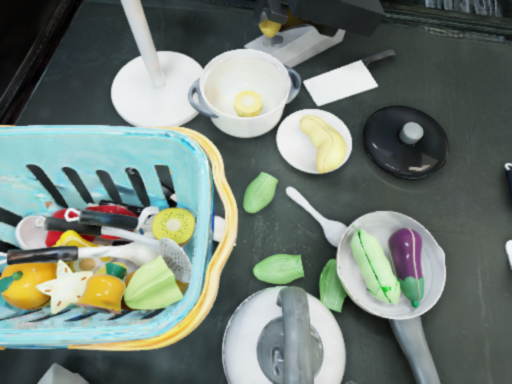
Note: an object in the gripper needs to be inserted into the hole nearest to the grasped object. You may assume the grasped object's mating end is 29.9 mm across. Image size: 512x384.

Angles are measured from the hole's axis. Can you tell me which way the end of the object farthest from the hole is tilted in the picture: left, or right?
Right
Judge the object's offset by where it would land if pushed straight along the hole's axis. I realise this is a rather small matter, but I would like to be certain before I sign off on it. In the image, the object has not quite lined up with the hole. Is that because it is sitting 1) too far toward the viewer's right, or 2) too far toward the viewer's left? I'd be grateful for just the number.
2
